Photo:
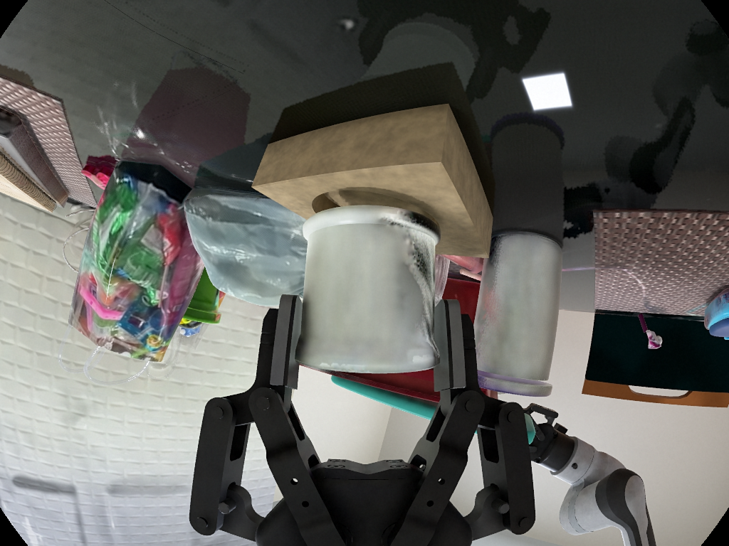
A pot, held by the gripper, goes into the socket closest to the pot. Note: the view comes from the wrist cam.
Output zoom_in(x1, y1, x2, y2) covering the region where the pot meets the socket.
zoom_in(230, 90, 560, 420)
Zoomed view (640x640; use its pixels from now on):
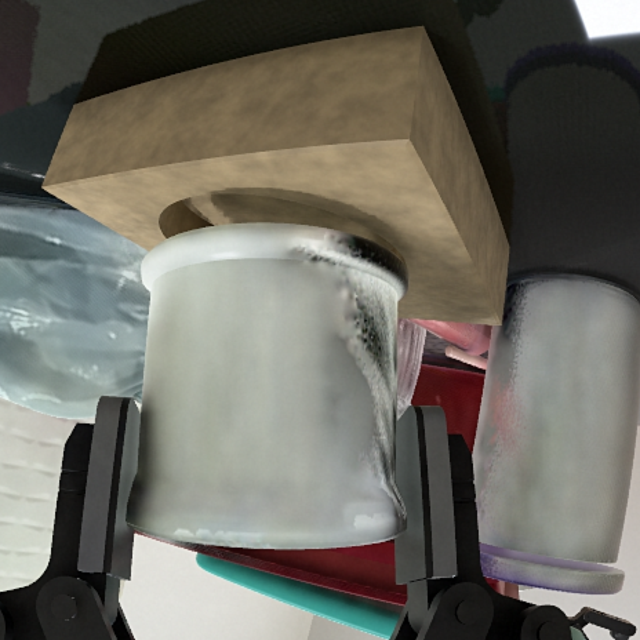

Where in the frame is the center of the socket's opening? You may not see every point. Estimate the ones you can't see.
(281, 253)

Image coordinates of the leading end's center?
(275, 270)

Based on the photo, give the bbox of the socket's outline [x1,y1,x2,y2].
[158, 193, 406, 296]

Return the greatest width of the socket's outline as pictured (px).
254

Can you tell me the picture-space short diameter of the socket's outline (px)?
88

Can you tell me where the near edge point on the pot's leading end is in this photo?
(286, 220)

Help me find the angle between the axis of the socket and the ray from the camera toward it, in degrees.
70

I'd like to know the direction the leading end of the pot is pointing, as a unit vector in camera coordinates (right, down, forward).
[0.05, -0.99, 0.16]

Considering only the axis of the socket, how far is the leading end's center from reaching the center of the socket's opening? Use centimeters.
0.74 cm

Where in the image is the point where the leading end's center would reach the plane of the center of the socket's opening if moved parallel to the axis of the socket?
(281, 243)

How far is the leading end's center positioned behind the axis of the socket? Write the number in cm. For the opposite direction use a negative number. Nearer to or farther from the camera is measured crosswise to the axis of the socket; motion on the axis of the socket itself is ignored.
-0.74

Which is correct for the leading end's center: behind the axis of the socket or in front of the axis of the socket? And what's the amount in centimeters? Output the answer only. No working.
0.74 cm in front

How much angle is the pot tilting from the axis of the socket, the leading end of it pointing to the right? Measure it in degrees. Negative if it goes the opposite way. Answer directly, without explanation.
-10

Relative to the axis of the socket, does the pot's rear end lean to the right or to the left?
right
